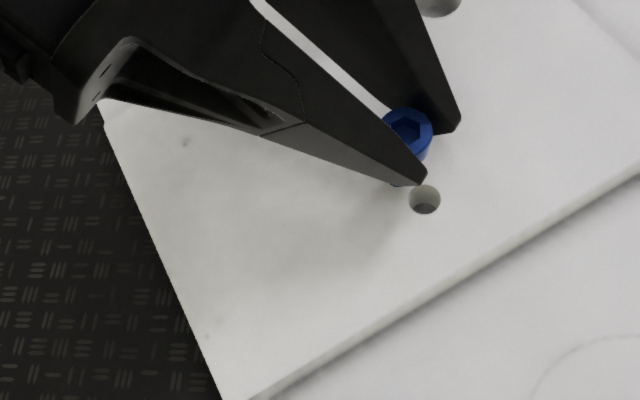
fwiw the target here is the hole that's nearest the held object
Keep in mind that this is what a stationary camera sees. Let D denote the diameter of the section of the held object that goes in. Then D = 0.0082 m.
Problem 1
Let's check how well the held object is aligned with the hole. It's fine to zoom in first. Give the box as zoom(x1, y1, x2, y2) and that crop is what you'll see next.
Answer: zoom(320, 100, 470, 250)
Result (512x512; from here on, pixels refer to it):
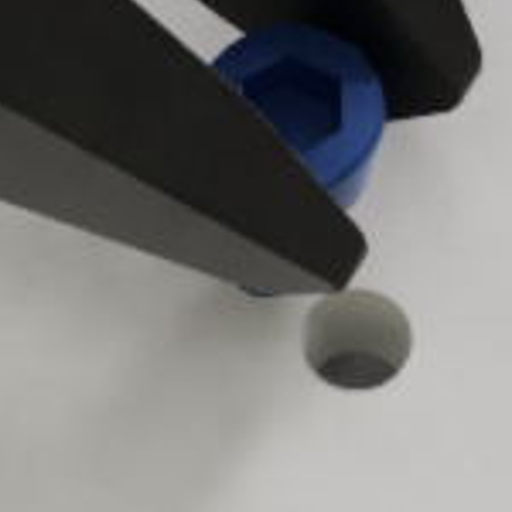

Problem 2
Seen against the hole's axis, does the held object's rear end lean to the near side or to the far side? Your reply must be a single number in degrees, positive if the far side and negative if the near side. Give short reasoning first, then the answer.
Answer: Leading end at [269, 252]
20 mm back along its center line: [284, 152]
If it were straight, that would be at [257, 135]
The difference has a component of 18.1 px to the near side
At about 12.22 px/mm, that's 18.1 / 12.22 = 1.5 mm
Its rear end leans asin(1.5 / 20) = 4° that way, so its leading end points to the far side
So: -4

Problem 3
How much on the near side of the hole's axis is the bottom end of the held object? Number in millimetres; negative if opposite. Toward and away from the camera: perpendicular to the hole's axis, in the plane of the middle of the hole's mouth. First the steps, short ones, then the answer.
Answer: Leading end at [269, 252], hole at [355, 338]
Gap along the axis ≈ 5.9 mm
Pushed straight in, it lands at [272, 281]
Its miss has a component of 61.4 px to the far side
Scale that way ≈ 10.9 px/mm
Offset = 61.4 / 10.9 = 5.6 mm
So: -5.6

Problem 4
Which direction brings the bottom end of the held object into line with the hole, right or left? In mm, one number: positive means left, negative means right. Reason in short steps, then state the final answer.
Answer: Leading end at [269, 252], hole at [355, 338]
Gap along the axis ≈ 5.9 mm
Pushed straight in, it lands at [272, 281]
Its miss has a component of 80.2 px left
Scale that way ≈ 12.04 px/mm
Offset = 80.2 / 12.04 = 6.7 mm
So: -6.7

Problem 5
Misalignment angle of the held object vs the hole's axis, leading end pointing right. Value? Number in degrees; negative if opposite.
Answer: -5

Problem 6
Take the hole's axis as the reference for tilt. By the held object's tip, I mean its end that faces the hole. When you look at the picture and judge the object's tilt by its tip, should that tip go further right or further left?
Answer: The tip should go further right.

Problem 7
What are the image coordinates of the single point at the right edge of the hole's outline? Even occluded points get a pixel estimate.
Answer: [411, 335]

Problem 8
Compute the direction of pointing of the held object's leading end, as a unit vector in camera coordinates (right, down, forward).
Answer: [0.08, 0.31, 0.95]

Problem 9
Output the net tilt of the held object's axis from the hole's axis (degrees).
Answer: 7
